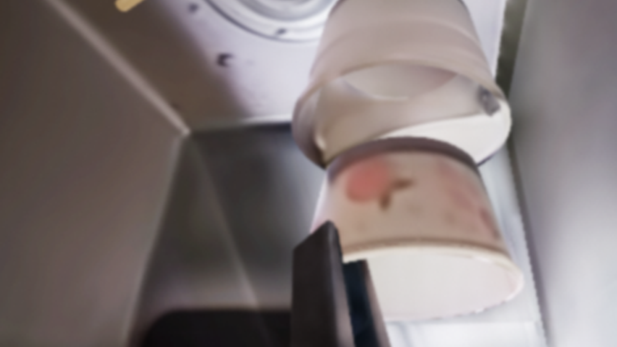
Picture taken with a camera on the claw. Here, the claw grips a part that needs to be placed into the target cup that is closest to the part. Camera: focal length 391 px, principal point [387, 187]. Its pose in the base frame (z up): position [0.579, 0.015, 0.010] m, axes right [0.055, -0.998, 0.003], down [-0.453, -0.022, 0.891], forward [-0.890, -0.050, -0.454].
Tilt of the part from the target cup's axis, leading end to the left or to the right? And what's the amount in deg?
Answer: left, 1°

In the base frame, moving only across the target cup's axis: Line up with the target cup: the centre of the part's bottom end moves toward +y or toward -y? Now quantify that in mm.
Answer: +y, 1.1 mm

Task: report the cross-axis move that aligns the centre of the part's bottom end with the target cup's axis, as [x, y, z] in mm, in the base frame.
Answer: [7.8, 1.1, 0.0]

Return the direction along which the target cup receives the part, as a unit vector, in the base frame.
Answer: [0.00, 0.00, -1.00]

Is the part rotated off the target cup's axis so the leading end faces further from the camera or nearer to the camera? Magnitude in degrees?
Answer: further, 5°

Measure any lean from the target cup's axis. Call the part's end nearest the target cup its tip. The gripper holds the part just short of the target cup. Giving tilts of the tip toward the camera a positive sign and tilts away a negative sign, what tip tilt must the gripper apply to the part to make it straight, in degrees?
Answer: +5°

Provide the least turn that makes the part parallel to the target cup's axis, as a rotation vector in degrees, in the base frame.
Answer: [-1, -5, 0]

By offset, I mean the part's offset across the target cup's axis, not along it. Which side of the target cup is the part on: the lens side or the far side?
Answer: the far side
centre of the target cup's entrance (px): [400, 138]
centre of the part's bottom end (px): [401, 184]
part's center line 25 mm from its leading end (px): [403, 222]
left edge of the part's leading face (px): [325, 187]
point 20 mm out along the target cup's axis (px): [400, 166]
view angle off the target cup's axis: 56°
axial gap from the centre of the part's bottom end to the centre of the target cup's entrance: 27.8 mm
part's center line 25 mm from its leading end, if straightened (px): [402, 224]
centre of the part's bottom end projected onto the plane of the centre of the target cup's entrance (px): [401, 145]
